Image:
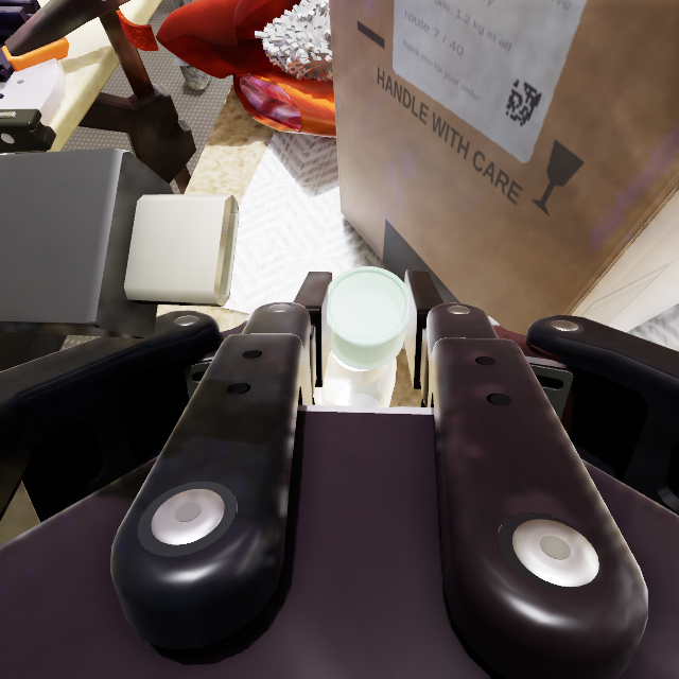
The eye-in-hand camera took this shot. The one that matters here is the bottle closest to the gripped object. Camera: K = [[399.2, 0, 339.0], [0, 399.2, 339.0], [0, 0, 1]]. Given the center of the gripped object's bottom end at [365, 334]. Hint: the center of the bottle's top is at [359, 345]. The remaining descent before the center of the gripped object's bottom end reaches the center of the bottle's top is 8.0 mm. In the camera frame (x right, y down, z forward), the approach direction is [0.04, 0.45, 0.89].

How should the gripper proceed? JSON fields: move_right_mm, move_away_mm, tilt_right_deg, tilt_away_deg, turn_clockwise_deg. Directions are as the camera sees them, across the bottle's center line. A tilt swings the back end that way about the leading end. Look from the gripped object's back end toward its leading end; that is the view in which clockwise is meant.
{"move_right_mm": -2.0, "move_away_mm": -0.2, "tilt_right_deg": 0, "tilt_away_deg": 4, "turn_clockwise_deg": 0}

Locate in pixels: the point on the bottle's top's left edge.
[331, 344]

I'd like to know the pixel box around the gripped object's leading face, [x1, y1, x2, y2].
[327, 300, 404, 370]

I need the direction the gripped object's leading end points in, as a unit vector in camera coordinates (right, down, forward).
[0.04, 0.40, 0.92]

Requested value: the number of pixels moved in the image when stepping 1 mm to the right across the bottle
3.0

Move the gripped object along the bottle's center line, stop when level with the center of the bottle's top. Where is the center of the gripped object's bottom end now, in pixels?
[365, 345]

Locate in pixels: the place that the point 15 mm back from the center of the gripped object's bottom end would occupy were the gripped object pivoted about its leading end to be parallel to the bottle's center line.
[366, 309]
